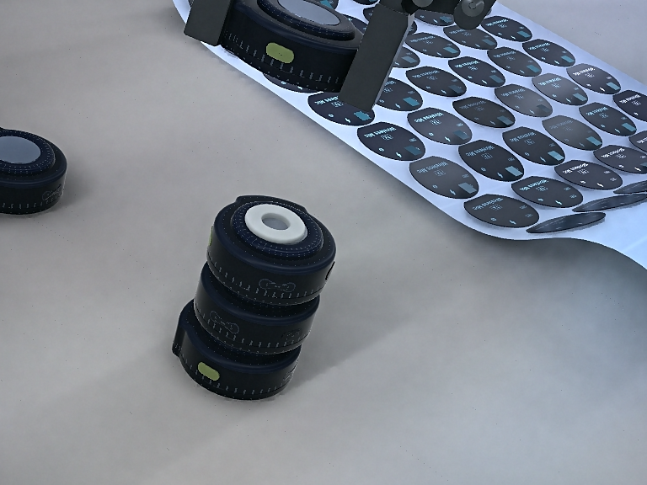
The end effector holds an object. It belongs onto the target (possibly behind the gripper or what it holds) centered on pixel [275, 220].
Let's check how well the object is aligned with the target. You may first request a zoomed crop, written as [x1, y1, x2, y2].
[20, 0, 390, 370]
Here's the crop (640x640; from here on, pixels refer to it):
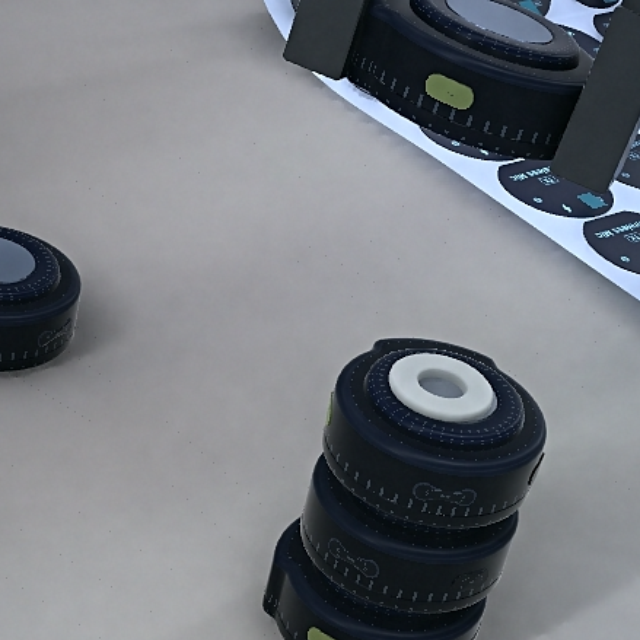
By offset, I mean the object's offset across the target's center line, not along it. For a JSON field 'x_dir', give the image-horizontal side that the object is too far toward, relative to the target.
left
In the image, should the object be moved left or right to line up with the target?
Right
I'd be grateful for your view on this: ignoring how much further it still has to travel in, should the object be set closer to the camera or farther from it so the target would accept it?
closer
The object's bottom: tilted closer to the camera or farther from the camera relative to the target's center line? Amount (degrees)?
7° closer
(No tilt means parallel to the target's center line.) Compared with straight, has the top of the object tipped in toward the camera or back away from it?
It has tipped 7 degrees back away from the camera.
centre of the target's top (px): (442, 381)
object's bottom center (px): (460, 106)
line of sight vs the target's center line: 58°
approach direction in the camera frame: [-0.26, 0.80, 0.54]
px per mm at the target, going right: 7.5
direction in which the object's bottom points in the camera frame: [-0.34, 0.84, 0.42]
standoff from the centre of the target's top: 36.6 mm
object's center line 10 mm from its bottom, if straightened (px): (480, 33)
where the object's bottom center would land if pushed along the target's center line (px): (394, 346)
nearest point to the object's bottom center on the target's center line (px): (513, 140)
